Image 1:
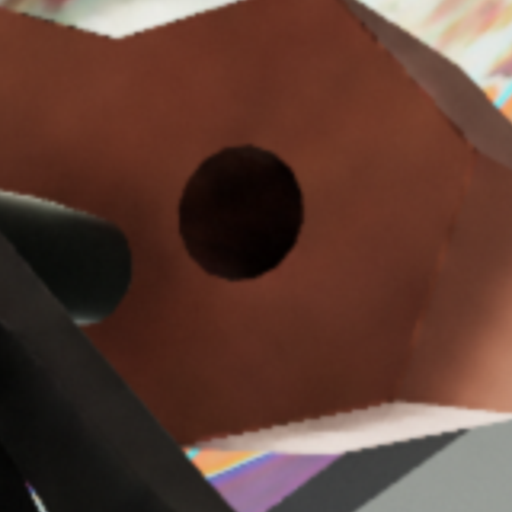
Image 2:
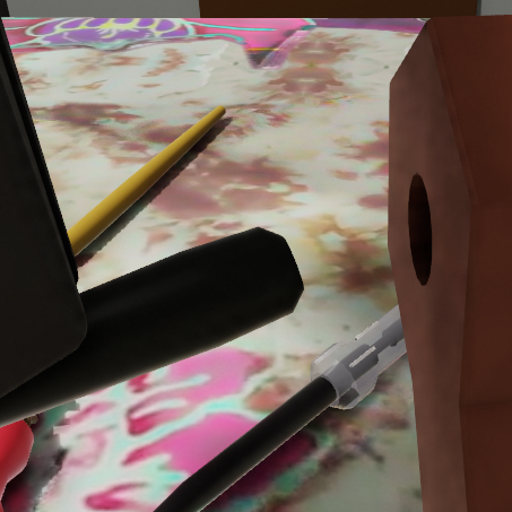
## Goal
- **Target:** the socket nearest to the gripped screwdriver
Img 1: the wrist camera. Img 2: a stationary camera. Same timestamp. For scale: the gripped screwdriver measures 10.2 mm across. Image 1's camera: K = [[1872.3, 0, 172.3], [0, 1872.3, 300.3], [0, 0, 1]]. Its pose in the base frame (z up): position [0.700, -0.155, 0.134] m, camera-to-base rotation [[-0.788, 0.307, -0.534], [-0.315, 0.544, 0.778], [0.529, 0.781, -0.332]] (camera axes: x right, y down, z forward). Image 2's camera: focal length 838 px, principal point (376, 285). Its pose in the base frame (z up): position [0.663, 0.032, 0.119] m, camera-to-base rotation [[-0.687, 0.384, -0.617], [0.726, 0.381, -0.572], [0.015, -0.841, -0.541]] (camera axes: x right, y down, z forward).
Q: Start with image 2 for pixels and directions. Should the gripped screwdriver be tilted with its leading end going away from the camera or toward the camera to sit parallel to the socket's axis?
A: toward
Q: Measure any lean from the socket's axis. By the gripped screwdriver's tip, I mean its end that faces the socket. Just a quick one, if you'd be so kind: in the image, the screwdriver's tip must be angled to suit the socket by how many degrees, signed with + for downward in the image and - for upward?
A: +17.1°
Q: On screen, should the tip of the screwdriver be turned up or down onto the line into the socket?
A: down
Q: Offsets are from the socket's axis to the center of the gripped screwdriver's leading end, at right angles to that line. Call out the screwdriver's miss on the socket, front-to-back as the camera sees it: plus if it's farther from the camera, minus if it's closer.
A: -9 mm
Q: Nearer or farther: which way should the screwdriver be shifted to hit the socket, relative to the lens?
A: Farther
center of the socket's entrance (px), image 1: (239, 212)
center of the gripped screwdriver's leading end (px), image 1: (109, 274)
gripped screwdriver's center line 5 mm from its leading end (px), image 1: (68, 266)
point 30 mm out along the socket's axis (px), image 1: (90, 166)
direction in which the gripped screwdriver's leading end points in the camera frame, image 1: [0.68, 0.13, 0.72]
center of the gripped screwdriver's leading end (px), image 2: (293, 263)
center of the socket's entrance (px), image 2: (419, 229)
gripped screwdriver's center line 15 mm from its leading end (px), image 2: (153, 317)
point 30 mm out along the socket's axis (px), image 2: (154, 247)
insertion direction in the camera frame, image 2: [0.99, -0.08, 0.15]
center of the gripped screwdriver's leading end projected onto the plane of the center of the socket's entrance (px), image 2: (438, 252)
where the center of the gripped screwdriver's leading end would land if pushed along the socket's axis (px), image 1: (183, 289)
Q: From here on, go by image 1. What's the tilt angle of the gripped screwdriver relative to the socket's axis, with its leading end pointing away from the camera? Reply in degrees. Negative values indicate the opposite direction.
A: -17.5
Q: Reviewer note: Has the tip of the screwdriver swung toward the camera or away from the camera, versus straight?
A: The tip has swung 17.5° toward the camera.
